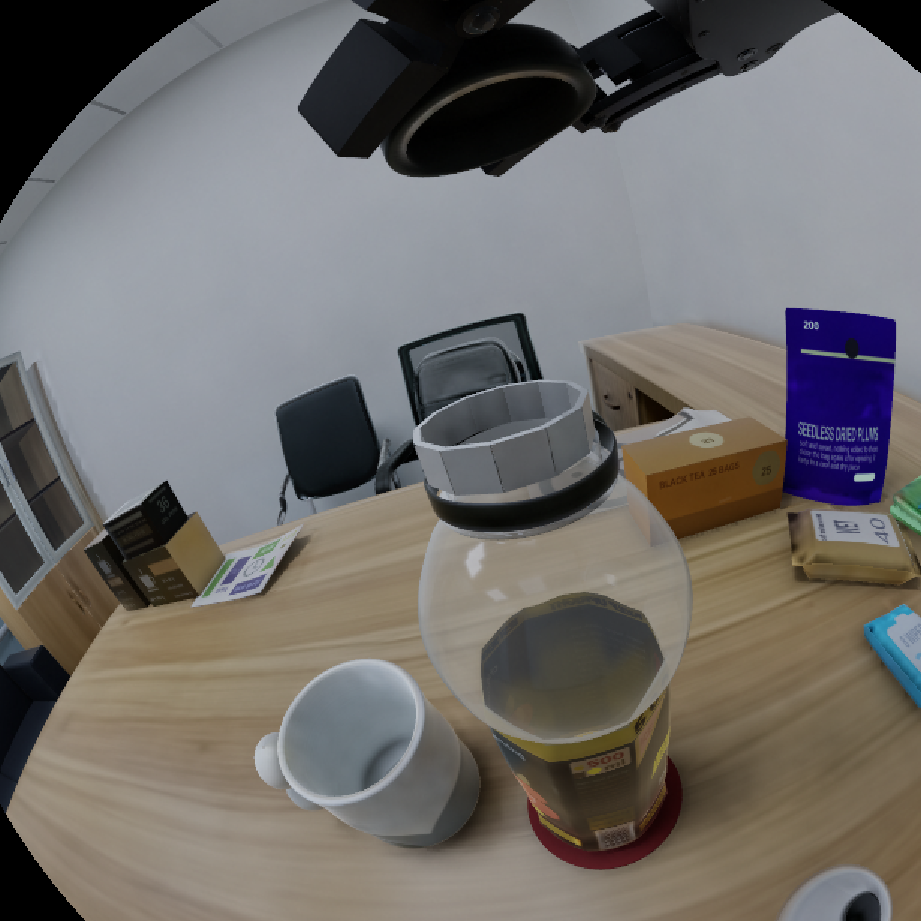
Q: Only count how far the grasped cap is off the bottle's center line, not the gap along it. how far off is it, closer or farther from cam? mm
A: farther, 4 mm
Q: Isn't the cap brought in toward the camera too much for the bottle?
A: No
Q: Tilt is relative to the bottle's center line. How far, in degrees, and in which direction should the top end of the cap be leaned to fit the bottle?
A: 9° to the right
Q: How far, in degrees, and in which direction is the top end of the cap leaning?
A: 9° to the left
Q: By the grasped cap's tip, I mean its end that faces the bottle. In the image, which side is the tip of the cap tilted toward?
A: Right
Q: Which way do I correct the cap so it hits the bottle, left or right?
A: left
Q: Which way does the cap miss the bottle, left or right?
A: right
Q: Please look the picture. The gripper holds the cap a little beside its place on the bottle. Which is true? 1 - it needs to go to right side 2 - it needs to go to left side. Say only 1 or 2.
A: 2
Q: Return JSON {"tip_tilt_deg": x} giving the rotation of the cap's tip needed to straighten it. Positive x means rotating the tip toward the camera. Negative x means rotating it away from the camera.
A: {"tip_tilt_deg": -5}
